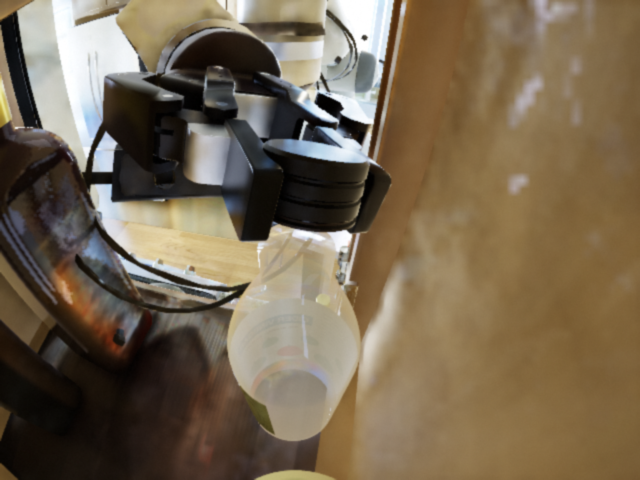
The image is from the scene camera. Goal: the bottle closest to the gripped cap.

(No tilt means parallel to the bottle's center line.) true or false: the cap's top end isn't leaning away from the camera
false
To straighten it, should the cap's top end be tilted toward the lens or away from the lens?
Toward the lens, 18 degrees.
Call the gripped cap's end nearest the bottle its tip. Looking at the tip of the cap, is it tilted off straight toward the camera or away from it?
Toward
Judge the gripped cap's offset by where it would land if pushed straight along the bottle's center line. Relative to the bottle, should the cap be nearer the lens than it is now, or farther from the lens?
Nearer
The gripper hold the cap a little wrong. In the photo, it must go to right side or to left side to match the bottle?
Left side
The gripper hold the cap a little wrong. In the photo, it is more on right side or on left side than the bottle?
Right side
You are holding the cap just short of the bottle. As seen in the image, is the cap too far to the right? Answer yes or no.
Yes
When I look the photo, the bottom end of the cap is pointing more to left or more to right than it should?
left
